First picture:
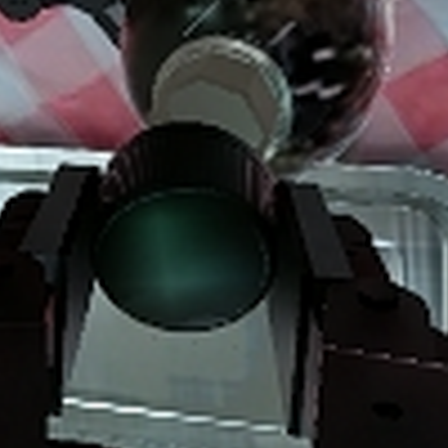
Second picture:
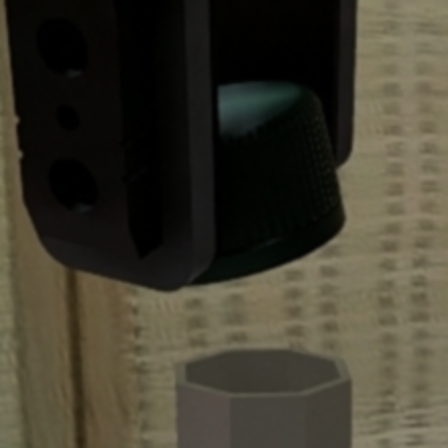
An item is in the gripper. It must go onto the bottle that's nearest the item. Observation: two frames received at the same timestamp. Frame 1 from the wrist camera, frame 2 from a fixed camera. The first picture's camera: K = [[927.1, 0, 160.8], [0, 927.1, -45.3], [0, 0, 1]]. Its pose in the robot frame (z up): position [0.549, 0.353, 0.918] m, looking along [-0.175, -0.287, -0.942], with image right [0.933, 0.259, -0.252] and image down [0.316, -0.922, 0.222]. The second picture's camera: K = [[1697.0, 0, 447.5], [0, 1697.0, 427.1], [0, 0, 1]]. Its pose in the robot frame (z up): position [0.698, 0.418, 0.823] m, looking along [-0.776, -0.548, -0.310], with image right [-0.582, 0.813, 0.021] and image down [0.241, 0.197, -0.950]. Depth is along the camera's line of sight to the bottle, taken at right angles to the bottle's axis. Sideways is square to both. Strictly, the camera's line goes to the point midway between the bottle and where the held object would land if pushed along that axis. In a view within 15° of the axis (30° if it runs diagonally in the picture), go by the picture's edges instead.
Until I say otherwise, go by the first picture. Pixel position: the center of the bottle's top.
(206, 135)
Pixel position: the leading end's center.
(187, 195)
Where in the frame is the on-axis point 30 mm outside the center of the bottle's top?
(166, 213)
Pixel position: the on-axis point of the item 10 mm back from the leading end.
(185, 233)
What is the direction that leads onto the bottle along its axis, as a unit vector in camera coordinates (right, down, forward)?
[0.25, -0.22, 0.94]
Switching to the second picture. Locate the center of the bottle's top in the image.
(261, 370)
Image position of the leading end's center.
(234, 243)
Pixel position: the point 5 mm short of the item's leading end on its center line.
(225, 206)
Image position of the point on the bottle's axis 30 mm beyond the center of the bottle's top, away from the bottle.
(258, 142)
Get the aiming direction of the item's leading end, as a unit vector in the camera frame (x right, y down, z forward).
[0.19, 0.89, 0.42]
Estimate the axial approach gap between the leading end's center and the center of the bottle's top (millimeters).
17
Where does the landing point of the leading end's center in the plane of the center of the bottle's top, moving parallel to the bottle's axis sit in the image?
(236, 368)
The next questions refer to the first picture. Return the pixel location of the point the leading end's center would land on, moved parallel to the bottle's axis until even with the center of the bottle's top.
(207, 153)
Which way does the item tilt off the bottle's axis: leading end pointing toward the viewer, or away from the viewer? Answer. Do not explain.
Toward
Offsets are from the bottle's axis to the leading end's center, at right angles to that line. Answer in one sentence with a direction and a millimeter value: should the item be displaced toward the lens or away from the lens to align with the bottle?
It should be displaced 3 mm toward the lens.
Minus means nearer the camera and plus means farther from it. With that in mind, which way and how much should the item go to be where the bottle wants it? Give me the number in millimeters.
-3 mm
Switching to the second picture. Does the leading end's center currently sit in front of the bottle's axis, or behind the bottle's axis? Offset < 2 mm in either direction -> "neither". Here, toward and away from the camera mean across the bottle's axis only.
neither
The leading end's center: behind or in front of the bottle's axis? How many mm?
1 mm behind
